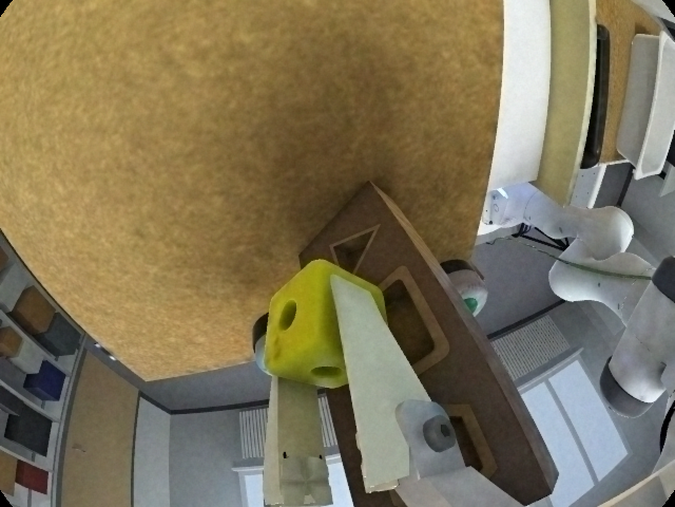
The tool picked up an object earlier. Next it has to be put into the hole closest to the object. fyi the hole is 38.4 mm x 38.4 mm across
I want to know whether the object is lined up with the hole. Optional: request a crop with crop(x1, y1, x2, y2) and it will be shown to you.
crop(240, 210, 510, 480)
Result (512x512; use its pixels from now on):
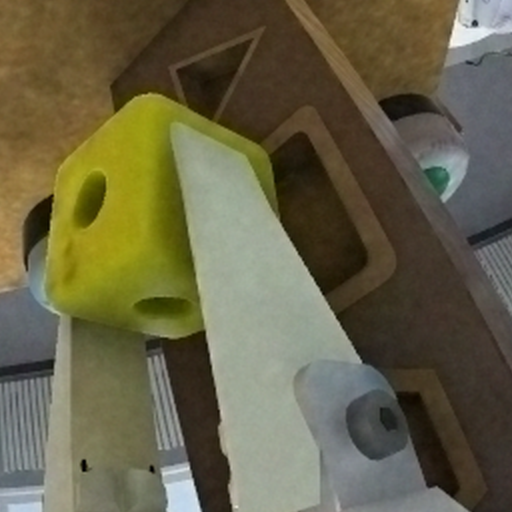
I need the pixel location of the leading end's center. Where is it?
(225, 248)
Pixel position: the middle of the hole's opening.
(270, 238)
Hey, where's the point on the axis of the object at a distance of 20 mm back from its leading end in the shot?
(151, 223)
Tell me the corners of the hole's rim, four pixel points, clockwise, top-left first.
(193, 219), (302, 126), (372, 262), (233, 353)
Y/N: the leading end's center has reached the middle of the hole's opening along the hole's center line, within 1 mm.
no
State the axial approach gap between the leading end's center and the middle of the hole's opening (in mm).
8.3
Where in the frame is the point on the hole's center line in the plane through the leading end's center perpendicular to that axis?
(246, 230)
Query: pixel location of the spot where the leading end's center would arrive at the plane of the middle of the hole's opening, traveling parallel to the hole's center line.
(250, 256)
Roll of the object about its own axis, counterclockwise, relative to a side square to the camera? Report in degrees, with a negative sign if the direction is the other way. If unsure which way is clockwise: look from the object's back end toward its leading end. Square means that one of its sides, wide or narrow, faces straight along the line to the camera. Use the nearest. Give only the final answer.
34
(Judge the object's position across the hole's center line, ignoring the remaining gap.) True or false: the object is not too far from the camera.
False
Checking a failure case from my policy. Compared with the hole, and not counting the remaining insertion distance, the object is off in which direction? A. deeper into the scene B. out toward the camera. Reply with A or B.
A
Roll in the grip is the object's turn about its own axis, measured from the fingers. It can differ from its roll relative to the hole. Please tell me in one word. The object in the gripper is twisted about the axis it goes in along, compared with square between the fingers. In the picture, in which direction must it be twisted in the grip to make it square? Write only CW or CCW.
CCW
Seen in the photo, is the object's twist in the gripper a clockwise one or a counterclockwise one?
It's a clockwise twist.
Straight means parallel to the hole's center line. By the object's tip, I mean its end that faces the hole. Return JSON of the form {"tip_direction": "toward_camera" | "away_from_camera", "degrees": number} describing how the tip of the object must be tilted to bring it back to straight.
{"tip_direction": "away_from_camera", "degrees": 5}
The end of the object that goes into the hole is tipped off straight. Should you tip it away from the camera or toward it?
away
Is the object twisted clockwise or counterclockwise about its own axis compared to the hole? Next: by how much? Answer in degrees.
12° clockwise
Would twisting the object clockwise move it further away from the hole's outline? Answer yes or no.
Yes
